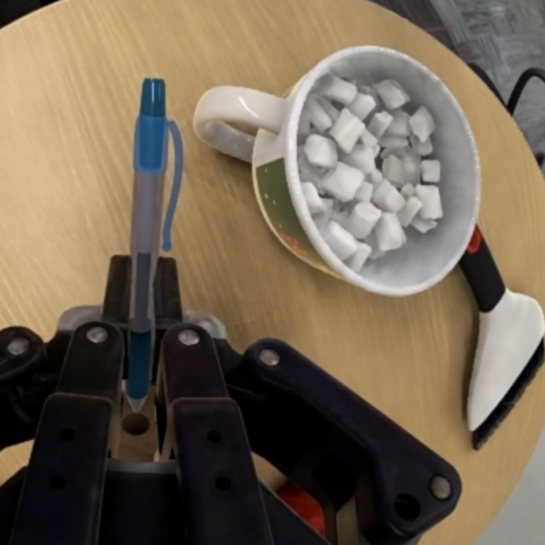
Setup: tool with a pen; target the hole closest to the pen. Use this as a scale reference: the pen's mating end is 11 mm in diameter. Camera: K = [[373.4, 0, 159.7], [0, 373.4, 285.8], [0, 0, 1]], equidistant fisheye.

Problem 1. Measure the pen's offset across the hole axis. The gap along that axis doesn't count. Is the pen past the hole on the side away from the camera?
Yes

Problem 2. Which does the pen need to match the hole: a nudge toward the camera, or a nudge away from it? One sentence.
It needs a nudge toward the camera.
